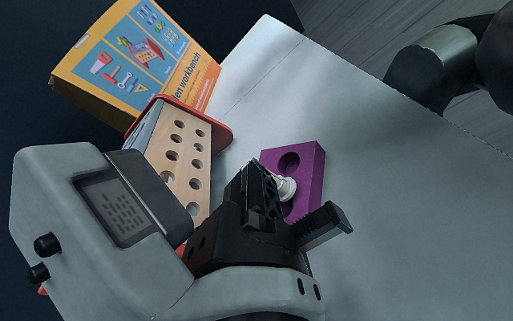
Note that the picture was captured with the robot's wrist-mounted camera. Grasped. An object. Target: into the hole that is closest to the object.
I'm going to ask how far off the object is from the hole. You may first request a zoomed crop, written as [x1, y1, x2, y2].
[230, 150, 340, 260]
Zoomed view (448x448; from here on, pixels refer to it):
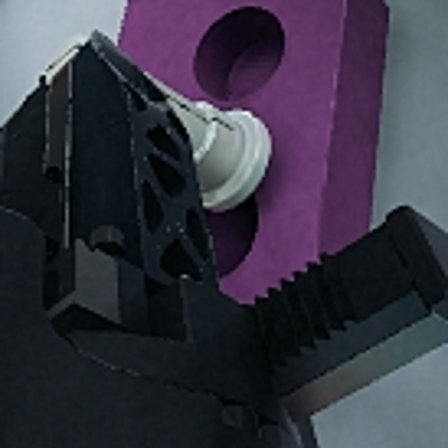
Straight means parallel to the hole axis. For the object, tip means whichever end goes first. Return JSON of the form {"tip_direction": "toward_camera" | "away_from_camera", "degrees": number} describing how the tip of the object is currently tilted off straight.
{"tip_direction": "toward_camera", "degrees": 15.5}
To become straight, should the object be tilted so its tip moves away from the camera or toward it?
It should be tilted so its tip moves away from the camera.
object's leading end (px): (233, 164)
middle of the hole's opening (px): (206, 222)
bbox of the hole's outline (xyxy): [160, 167, 258, 282]
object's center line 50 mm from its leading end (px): (89, 75)
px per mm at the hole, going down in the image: 3.8
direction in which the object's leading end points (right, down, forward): [0.76, 0.50, 0.41]
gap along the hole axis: 3 mm
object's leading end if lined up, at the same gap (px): (200, 219)
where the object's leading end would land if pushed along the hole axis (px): (239, 168)
